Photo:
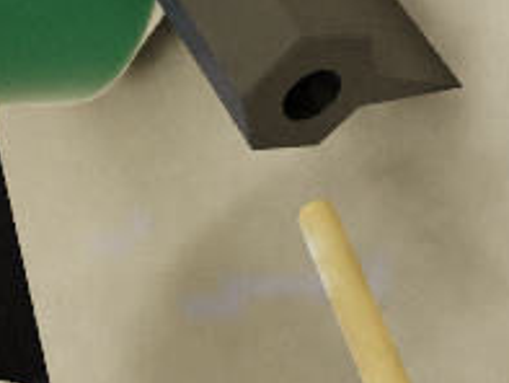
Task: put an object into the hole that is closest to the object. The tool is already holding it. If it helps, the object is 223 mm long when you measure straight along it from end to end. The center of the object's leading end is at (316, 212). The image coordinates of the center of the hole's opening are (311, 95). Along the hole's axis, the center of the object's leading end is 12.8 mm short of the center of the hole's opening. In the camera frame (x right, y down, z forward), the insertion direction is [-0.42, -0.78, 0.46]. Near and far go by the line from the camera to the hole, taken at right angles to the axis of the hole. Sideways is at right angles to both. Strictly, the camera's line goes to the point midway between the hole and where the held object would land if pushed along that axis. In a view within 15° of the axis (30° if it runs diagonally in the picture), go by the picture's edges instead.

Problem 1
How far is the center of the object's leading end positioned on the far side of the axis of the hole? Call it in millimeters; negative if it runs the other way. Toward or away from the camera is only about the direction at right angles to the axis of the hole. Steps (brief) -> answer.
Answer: Leading end at (316, 212), hole at (311, 95)
Gap along the axis ≈ 12.8 mm
Pushed straight in, it lands at (266, 136)
Its miss has a component of 7.6 px away from the camera
Scale that way ≈ 5.02 px/mm
Offset = 7.6 / 5.02 = 1.5 mm
Answer: 1.5
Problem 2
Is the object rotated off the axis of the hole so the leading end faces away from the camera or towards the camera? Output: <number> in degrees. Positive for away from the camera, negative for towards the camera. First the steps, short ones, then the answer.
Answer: If it were straight, the object would be seen about 58° from end-on
It's seen about 43° from end-on
Its tail end leans 58 - 43 = 15° towards the camera, so its leading end points away from the camera
Answer: 15
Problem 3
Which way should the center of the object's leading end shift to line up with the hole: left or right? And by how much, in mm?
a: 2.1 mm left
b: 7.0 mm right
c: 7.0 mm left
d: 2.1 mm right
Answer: b
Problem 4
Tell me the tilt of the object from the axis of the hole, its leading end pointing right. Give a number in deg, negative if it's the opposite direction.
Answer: 6
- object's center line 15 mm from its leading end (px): (352, 300)
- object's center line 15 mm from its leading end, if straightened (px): (378, 309)
